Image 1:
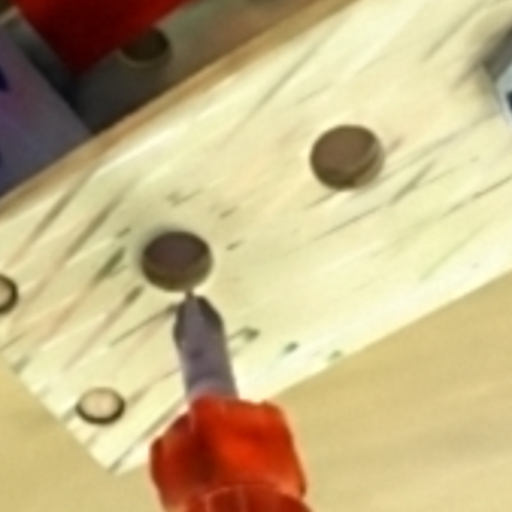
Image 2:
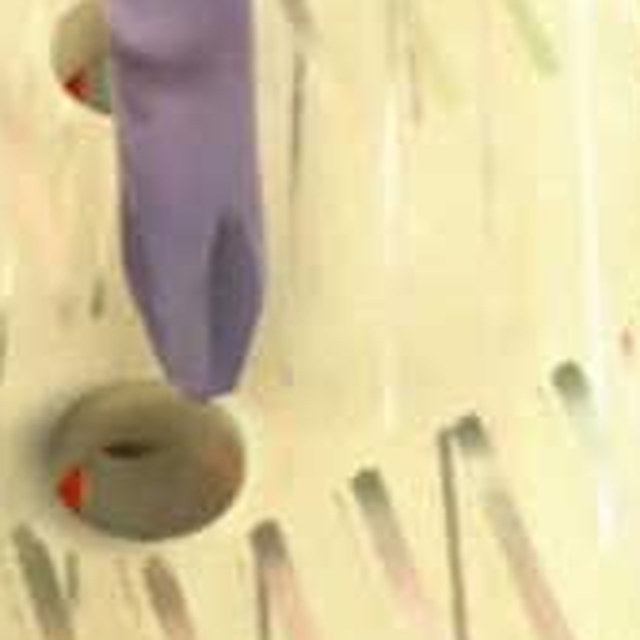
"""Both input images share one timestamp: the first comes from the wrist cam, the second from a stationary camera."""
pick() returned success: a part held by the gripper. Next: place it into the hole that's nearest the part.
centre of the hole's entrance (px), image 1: (177, 262)
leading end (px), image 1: (192, 300)
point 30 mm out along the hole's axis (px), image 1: (188, 351)
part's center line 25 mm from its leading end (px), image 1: (205, 363)
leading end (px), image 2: (203, 384)
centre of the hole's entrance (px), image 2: (148, 456)
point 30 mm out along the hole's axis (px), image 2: (162, 212)
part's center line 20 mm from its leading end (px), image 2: (190, 196)
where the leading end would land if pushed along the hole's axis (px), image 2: (197, 455)
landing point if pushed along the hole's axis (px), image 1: (188, 274)

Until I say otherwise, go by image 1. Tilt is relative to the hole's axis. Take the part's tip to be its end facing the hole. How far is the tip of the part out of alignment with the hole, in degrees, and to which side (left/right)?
2 degrees, left

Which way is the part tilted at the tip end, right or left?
Left

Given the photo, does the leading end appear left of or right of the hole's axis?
right

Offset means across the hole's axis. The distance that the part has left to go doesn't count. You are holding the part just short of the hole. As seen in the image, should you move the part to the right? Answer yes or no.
No

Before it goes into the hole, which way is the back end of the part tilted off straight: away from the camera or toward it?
The back end is tilted 7° toward the camera.

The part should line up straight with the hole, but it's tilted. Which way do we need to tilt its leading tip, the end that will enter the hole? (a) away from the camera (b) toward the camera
b

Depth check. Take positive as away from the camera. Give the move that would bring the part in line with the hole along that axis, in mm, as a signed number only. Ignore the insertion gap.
-3.2
